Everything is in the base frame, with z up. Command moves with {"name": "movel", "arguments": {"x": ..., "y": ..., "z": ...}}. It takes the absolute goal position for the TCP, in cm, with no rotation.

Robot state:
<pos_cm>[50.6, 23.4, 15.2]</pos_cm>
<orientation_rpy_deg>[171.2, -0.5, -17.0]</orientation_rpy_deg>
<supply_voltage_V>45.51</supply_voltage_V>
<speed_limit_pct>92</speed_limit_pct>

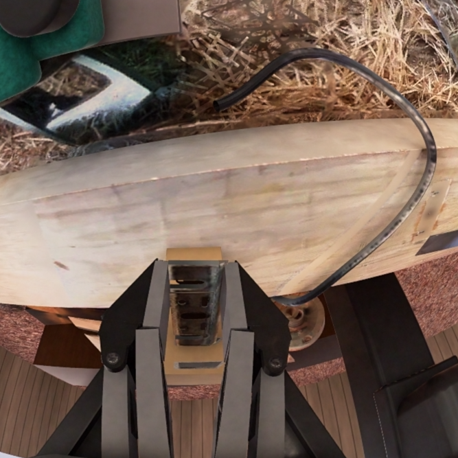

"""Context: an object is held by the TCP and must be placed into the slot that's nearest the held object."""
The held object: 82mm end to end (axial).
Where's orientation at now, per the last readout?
[171.2, -0.5, -17.0]
